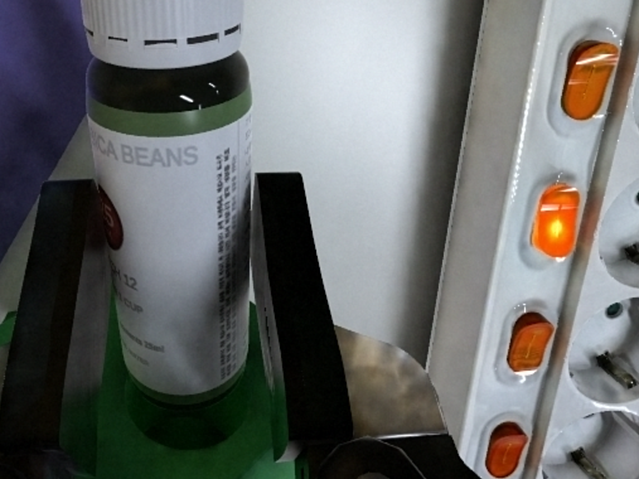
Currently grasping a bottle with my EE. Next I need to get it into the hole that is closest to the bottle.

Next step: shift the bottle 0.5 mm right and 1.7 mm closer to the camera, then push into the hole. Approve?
No. Swing the bottle's rear end 5° right and 2° closer to the camera, pivoting on its leading end. Then make that move, and guide it straight in.
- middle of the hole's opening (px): (188, 388)
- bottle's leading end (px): (187, 365)
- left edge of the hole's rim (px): (125, 385)
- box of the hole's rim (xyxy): [124, 338, 251, 449]
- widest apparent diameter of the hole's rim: 127 px
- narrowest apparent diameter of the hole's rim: 111 px
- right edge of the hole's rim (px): (251, 391)
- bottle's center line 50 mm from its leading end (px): (172, 142)
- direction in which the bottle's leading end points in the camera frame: [0.02, 0.87, 0.50]
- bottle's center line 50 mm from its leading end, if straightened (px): (200, 149)
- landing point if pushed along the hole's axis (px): (186, 380)
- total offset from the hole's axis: 1.8 mm
